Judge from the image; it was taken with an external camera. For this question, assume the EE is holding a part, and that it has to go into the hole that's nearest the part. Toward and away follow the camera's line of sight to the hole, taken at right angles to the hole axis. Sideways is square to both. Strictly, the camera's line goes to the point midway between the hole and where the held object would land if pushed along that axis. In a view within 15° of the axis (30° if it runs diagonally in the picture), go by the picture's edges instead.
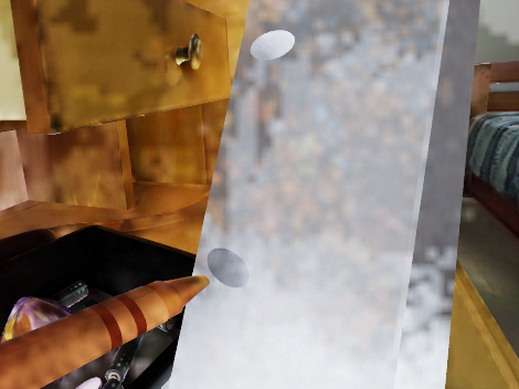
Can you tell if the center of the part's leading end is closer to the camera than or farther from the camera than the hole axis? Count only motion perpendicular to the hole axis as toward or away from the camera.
Farther
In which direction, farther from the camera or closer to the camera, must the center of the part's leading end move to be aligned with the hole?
Closer
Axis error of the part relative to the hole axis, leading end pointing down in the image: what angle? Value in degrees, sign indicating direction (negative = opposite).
-12
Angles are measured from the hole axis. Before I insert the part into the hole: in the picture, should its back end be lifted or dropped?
Lifted
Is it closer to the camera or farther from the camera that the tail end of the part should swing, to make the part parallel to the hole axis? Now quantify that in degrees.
7° closer
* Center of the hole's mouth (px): (226, 267)
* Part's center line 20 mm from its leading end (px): (128, 314)
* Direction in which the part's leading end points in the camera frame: [0.70, -0.02, 0.72]
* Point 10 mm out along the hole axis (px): (197, 271)
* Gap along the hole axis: 3.4 mm
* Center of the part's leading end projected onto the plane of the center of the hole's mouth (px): (214, 277)
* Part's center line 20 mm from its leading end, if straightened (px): (132, 290)
